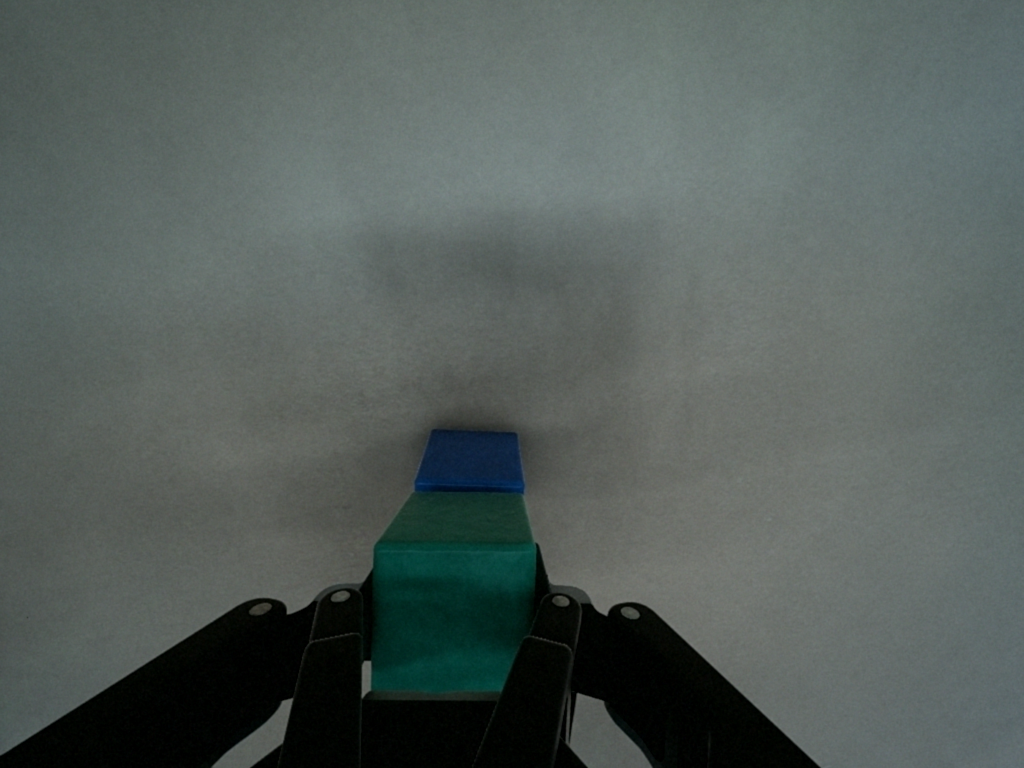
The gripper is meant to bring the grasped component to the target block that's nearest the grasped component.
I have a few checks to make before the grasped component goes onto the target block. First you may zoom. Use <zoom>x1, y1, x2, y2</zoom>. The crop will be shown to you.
<zoom>310, 428, 650, 768</zoom>
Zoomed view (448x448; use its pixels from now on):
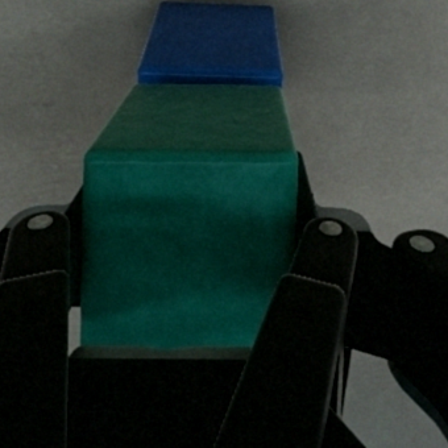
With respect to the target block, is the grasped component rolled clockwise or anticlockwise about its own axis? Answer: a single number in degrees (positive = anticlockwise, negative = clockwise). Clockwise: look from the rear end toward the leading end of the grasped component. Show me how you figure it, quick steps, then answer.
Across its leading end, its midline runs from [131, 156] to [279, 156]
Matched to the target block, that would run from [131, 153] to [279, 159]
So it's rolled about 2° anticlockwise
Answer: 2
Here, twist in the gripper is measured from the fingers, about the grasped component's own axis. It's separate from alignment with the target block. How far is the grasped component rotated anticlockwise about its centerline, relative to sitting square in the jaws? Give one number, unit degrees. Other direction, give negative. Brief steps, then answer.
Across its leading end, its midline runs from [131, 156] to [279, 156]
Square in the fingers, that would run from [131, 154] to [279, 158]
So it's rolled about 1° anticlockwise
Answer: 1
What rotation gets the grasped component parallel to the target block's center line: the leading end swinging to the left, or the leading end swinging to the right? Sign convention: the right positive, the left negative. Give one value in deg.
-2
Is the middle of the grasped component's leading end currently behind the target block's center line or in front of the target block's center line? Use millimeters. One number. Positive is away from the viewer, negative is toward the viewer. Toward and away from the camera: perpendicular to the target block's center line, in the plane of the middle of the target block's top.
0.1
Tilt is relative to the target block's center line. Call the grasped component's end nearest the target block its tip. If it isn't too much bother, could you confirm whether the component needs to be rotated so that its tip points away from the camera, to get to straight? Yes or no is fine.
No
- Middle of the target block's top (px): [208, 129]
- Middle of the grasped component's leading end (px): [205, 156]
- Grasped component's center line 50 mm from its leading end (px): [188, 259]
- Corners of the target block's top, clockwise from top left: [136, 70], [283, 75], [272, 181], [139, 179]
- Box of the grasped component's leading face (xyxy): [130, 82, 281, 229]
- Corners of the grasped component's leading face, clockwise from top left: [133, 82], [281, 84], [277, 229], [130, 229]
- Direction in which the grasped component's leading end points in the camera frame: [-0.05, -0.03, 1.00]
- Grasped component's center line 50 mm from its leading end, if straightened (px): [192, 320]
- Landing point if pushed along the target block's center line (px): [208, 129]
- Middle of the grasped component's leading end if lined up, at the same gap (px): [206, 156]
